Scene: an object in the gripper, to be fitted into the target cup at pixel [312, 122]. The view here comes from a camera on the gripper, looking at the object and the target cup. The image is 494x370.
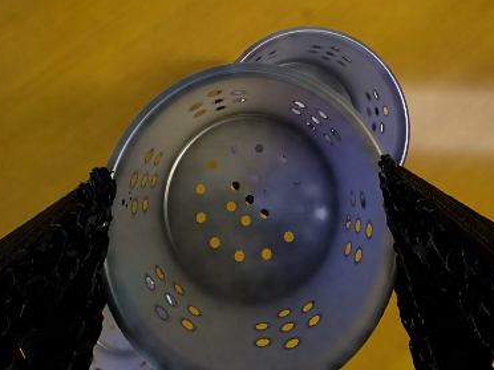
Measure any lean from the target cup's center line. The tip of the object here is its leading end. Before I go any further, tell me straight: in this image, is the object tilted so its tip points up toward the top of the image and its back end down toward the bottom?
No

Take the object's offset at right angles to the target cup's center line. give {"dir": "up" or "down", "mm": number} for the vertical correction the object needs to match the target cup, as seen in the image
{"dir": "up", "mm": 25.5}

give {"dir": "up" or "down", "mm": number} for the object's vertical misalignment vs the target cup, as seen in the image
{"dir": "down", "mm": 25.5}

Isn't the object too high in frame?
No

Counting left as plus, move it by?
-23.3 mm

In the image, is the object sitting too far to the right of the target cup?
No
